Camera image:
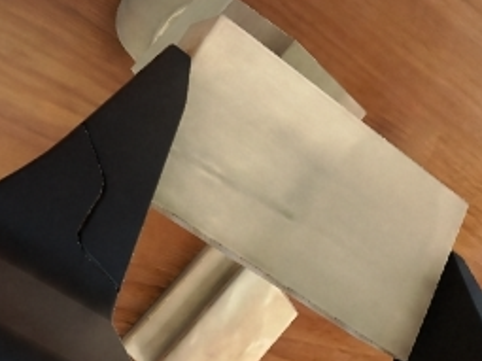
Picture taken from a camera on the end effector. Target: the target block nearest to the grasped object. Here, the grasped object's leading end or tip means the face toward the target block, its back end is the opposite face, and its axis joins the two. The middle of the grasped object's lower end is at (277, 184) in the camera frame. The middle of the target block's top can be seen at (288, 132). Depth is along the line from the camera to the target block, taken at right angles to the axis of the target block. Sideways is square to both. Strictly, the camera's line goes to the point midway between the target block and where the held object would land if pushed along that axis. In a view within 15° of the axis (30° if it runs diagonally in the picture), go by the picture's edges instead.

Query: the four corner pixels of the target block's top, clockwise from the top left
(293, 38), (369, 112), (283, 219), (193, 156)

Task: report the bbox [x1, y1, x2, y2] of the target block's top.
[193, 38, 369, 219]

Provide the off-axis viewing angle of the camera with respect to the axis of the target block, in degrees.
43.0 degrees

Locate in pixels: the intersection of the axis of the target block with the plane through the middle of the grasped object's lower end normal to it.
(328, 171)

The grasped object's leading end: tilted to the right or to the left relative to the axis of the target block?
Left

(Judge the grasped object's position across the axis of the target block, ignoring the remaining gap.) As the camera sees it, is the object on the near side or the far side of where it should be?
the near side

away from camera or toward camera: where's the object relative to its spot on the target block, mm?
toward camera, 8 mm

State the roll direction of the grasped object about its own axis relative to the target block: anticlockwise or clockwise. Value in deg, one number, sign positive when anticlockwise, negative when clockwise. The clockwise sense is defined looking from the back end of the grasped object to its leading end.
0.9

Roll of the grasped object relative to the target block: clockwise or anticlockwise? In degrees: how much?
Anticlockwise, 0.9 degrees

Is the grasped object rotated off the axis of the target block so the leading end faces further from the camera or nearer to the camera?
Further

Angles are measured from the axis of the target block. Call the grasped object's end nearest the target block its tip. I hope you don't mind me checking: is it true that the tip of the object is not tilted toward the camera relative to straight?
Yes
